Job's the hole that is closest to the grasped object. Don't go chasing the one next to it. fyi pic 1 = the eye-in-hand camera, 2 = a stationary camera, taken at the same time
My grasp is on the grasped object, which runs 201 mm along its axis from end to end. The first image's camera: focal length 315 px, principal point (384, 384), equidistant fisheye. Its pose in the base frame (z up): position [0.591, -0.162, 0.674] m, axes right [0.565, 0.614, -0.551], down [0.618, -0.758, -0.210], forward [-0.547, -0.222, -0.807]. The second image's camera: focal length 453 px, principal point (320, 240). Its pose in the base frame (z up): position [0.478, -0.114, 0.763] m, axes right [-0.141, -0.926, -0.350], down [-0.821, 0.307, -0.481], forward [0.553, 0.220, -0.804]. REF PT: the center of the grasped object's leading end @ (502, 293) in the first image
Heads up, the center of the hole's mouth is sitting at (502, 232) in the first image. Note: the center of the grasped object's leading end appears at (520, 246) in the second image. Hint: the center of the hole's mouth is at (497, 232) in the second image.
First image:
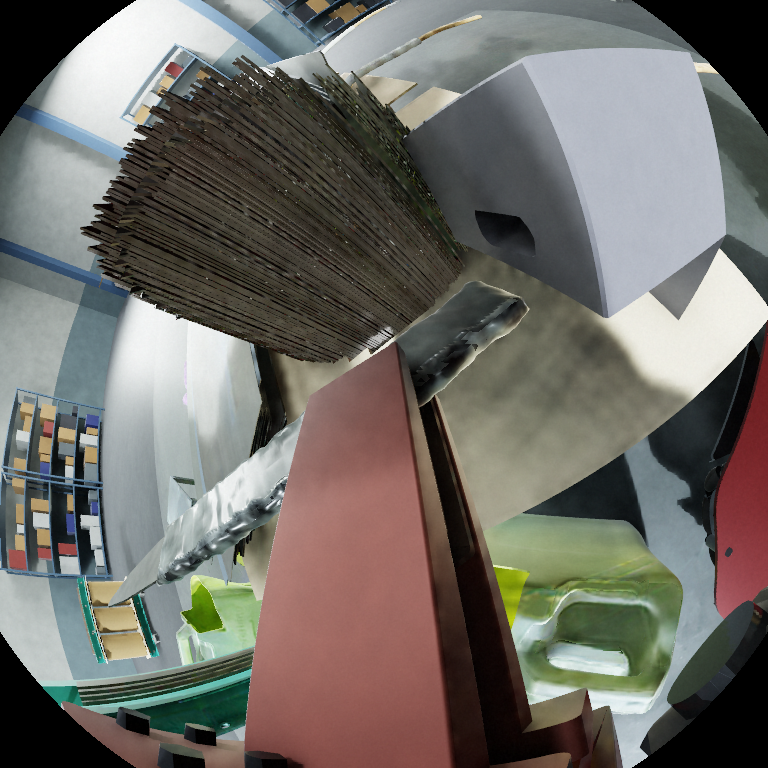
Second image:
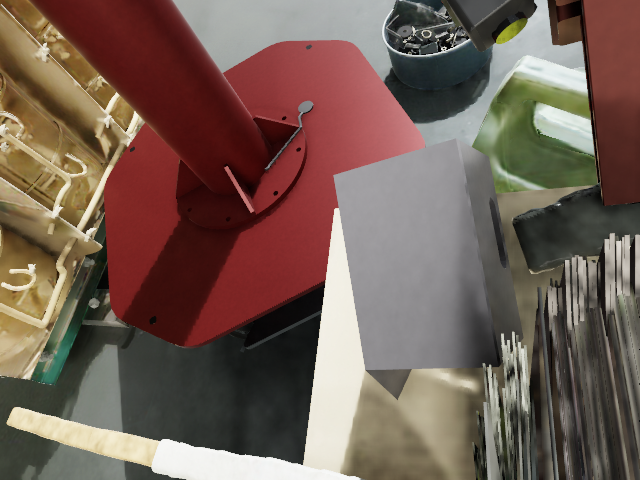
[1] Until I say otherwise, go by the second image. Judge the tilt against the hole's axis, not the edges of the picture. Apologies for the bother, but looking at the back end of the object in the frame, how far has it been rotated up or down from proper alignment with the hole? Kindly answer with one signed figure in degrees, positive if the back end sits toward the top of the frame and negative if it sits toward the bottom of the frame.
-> +9°
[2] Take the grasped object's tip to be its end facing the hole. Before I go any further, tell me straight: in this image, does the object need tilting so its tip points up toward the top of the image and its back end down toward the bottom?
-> Yes
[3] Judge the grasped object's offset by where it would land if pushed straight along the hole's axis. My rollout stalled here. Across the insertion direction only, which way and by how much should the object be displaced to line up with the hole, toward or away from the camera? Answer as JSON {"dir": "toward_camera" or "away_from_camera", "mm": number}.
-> {"dir": "toward_camera", "mm": 16}
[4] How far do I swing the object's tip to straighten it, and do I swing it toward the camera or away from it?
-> 4°, away from the camera
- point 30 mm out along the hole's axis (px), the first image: (376, 302)
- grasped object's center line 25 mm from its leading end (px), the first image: (422, 356)
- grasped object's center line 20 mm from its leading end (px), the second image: (580, 226)
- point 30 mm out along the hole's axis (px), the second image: (602, 214)
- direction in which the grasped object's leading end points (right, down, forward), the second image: [-0.82, 0.34, 0.47]
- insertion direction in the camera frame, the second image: [-0.82, 0.17, 0.54]
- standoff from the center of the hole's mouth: 3 mm
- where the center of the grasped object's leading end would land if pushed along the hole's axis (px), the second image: (510, 247)
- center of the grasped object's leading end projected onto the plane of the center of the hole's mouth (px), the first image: (513, 287)
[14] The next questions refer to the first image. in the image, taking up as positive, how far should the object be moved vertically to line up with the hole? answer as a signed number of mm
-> +12 mm
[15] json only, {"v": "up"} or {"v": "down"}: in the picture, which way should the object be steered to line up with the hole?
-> {"v": "up"}
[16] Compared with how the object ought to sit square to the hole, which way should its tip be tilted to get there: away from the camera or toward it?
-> Toward it
